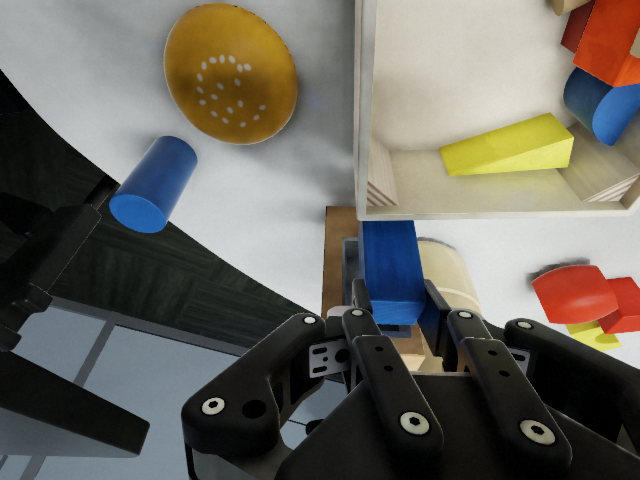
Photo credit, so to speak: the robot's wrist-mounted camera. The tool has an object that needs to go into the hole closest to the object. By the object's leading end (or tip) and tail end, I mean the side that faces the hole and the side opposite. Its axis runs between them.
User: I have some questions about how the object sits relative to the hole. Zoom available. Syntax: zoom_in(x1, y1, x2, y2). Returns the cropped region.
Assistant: zoom_in(290, 200, 470, 380)
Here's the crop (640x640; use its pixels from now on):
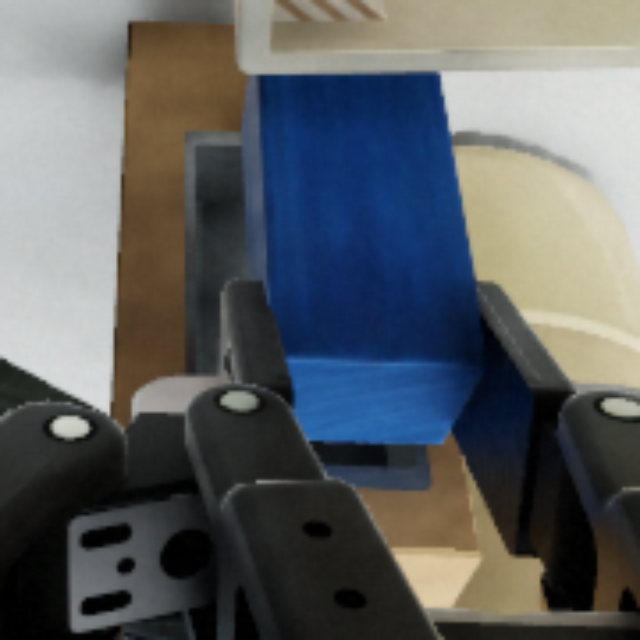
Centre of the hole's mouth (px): (293, 287)
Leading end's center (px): (333, 270)
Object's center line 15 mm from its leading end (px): (347, 223)
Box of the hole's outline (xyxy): [194, 143, 418, 468]
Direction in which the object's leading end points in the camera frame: [0.02, 0.58, 0.81]
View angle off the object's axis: 31°
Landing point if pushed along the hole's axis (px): (329, 285)

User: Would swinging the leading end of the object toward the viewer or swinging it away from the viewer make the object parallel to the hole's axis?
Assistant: Toward

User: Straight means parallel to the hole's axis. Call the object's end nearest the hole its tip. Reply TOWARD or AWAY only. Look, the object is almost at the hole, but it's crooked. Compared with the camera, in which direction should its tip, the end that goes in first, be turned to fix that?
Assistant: TOWARD

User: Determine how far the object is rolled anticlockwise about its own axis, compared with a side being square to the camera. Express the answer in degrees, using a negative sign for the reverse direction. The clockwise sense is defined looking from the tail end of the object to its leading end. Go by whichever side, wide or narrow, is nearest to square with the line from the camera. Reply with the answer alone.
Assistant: 19

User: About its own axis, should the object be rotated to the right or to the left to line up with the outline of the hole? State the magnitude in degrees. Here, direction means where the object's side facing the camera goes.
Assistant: 0°

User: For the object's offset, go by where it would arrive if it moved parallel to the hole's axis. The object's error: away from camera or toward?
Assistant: Away from the camera.
